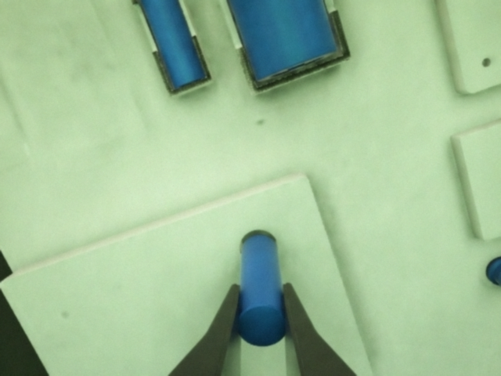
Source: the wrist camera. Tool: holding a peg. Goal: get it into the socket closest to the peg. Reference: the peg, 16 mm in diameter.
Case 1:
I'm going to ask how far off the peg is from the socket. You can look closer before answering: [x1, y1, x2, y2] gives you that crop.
[220, 180, 360, 320]
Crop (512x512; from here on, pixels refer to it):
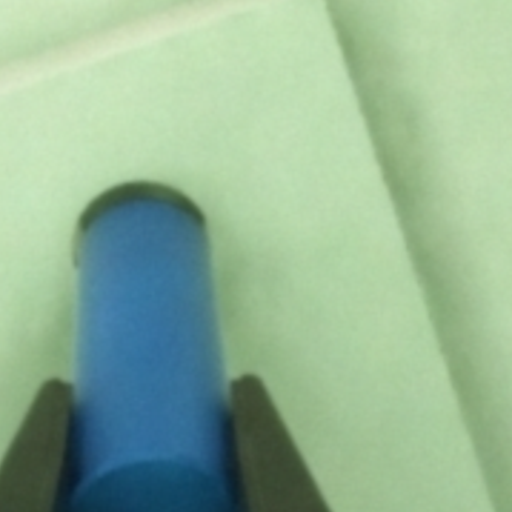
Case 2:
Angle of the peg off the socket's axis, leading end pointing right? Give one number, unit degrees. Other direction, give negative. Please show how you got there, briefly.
Leading end at (144, 256)
30 mm back along its center line: (150, 399)
If it were straight, that would be at (145, 376)
The difference has a component of 4.7 px right
At about 10.15 px/mm, that's 4.7 / 10.15 = 0.5 mm
Its tail end leans asin(0.5 / 30) = 1° that way, so its leading end points left
=> -1
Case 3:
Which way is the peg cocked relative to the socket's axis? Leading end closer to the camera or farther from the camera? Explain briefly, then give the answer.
Leading end at (144, 256)
30 mm back along its center line: (150, 399)
If it were straight, that would be at (145, 376)
The difference has a component of 23.2 px farther from the camera
At about 9.25 px/mm, that's 23.2 / 9.25 = 2.5 mm
Its tail end leans asin(2.5 / 30) = 5° that way, so its leading end points closer to the camera
=> Closer
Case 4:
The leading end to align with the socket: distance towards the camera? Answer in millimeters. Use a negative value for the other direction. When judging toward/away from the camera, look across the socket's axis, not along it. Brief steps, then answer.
Leading end at (144, 256), socket at (142, 247)
Gap along the axis ≈ 1.9 mm
Pushed straight in, it lands at (144, 250)
Its miss has a component of 2.4 px farther from the camera
Scale that way ≈ 7.71 px/mm
Offset = 2.4 / 7.71 = 0.3 mm
=> 0.3
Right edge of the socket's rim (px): (211, 247)
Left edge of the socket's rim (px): (72, 247)
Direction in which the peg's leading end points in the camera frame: [0.01, -0.31, 0.95]
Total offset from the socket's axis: 0.5 mm
